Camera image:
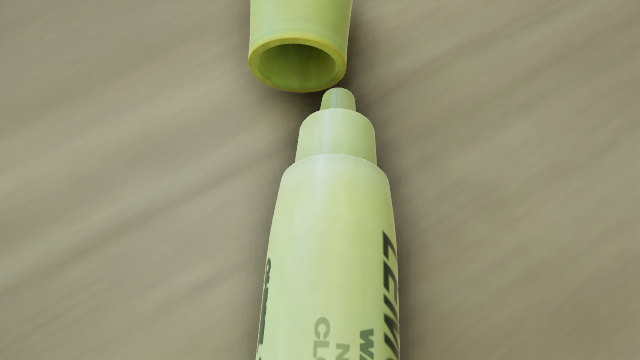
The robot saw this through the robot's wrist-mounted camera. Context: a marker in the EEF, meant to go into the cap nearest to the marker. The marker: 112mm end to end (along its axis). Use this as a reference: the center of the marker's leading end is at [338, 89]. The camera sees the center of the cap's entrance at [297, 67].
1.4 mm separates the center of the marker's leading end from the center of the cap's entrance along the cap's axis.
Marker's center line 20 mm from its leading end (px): [334, 190]
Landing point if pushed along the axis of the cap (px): [339, 81]
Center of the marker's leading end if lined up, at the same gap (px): [296, 74]
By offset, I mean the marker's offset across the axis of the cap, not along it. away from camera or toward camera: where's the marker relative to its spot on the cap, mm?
away from camera, 4 mm
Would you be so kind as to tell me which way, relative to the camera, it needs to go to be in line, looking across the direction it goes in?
Toward the camera
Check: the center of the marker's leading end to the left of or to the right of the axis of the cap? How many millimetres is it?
7 mm right
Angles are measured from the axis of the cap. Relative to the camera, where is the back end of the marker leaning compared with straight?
Toward the camera
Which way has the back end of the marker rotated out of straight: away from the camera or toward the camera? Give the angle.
Toward the camera, 11.2°
